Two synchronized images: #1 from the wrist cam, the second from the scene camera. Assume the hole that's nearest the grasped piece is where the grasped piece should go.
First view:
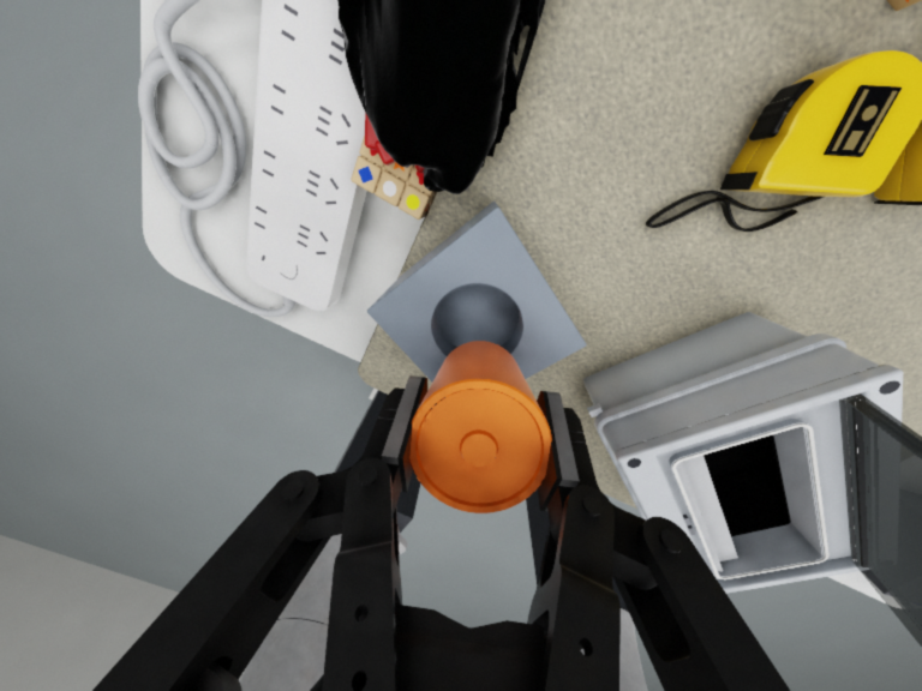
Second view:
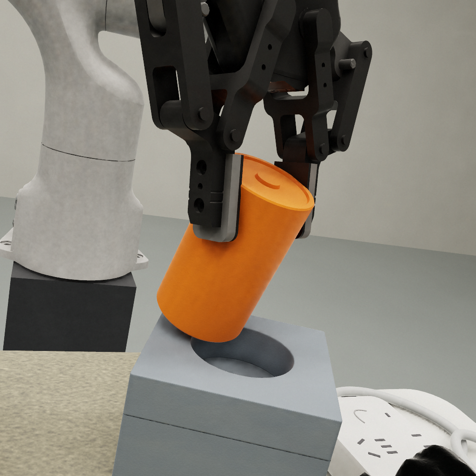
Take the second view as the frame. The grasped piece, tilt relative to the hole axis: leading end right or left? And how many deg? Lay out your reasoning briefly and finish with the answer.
Leading end at (199,309)
50 mm back along its center line: (240,233)
If it were straight, that would be at (218,218)
The difference has a component of 24.4 px right
At about 2.03 px/mm, that's 24.4 / 2.03 = 12.0 mm
Its rear end leans asin(12.0 / 50) = 14° that way, so its leading end points left
Final answer: left, 14°
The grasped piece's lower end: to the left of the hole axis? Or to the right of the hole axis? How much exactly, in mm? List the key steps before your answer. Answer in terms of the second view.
Leading end at (199,309), hole at (242,349)
Gap along the axis ≈ 8.6 mm
Pushed straight in, it lands at (196,324)
Its miss has a component of 50.0 px left
Scale that way ≈ 1.95 px/mm
Offset = 50.0 / 1.95 = 25.6 mm
Final answer: left, 25.6 mm
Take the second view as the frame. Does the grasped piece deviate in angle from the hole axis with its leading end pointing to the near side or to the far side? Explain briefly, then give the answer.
If it were straight, the grasped piece would be seen about 67° from end-on
It's seen about 56° from end-on
Its rear end leans 67 - 56 = 11° to the near side, so its leading end points to the far side
Final answer: far side
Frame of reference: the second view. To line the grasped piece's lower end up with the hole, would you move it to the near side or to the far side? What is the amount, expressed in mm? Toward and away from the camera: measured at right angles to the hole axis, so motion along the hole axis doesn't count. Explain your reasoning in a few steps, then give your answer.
The second view: leading end at (199,309), hole at (242,349)
The first view: leading end at (479,380), hole at (476,328)
Let g be the gap along the axis, d the offset away from the second view's camera, and s the offset to the right in the second view
s ≈ -25.6 mm
In the second view it looks 14.3 mm out along the axis: 0.9 g + 0.44 d + 0.02 s = 14.3
In the first view it looks 3.9 mm across the axis (right is positive): -0.77 d - 0.64 s = 3.9
Solving: g = 8.5 mm, d = 16.2 mm
Final answer: near side, 16.2 mm
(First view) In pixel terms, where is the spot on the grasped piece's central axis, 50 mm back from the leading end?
(479,413)
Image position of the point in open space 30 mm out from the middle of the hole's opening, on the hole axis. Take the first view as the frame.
(474,353)
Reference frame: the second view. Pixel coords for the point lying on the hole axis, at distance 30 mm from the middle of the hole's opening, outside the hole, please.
(255,293)
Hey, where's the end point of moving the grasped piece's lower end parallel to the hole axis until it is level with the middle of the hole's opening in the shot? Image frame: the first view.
(479,372)
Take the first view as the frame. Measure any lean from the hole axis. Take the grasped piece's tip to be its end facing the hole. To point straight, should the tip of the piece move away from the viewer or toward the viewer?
toward
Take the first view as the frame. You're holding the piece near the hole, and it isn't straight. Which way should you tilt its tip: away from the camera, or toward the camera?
toward
